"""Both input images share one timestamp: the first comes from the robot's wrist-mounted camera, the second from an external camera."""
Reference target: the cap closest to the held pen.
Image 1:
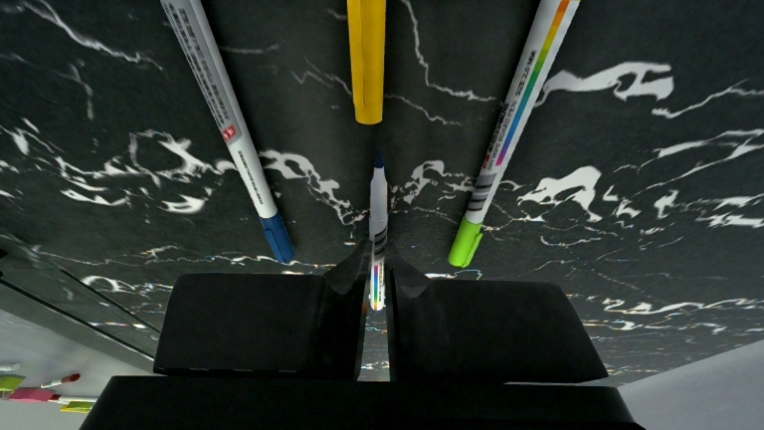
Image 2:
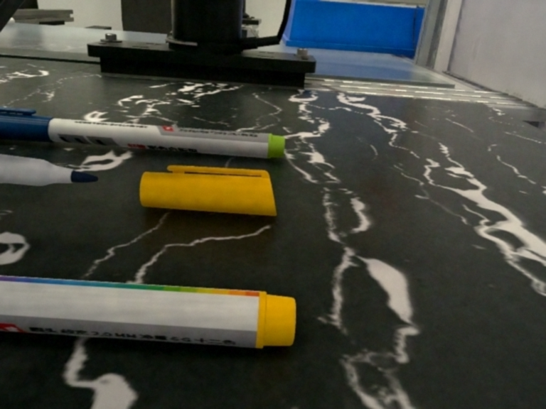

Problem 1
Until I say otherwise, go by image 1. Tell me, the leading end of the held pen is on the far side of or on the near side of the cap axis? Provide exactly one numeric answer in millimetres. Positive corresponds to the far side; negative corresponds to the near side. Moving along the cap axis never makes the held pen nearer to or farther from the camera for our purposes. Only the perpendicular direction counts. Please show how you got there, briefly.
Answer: Image 1: leading end at [379, 151], cap at [368, 119]
Image 2: leading end at [98, 179], cap at [144, 189]
Let g be the gap along the axis, d the offset away from image 1's camera, and s the offset to the right in image 1
s ≈ 4.4 mm
In image 1 it looks 13.1 mm out along the axis: 0.93 g - 0.36 d + 0.01 s = 13.1
In image 2 it looks -2.2 mm across the axis (down is positive): 0.91 d + 0.42 s = -2.2
Solving: g = 12.3 mm, d = -4.4 mm
Answer: -4.4
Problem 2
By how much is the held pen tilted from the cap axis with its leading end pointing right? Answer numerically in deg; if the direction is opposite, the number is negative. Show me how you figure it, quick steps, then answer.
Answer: Leading end at [379, 151]
50 mm back along its center line: [378, 232]
If it were straight, that would be at [378, 229]
The difference has a component of 0.4 px left
At about 1.72 px/mm, that's 0.4 / 1.72 = 0.2 mm
Its back end leans asin(0.2 / 50) = 0° that way
Answer: 0
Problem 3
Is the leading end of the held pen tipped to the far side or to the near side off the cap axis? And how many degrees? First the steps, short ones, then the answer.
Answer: Leading end at [379, 151]
50 mm back along its center line: [378, 232]
If it were straight, that would be at [378, 229]
The difference has a component of 3.5 px to the near side
At about 1.27 px/mm, that's 3.5 / 1.27 = 2.8 mm
Its back end leans asin(2.8 / 50) = 3° that way, so its leading end points to the far side
Answer: 3° to the far side
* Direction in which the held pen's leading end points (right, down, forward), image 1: [0.02, -0.76, -0.64]
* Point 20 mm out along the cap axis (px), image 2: [80, 185]
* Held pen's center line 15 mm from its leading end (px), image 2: [47, 173]
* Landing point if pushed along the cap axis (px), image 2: [139, 181]
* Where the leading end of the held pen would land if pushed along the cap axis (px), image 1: [379, 123]
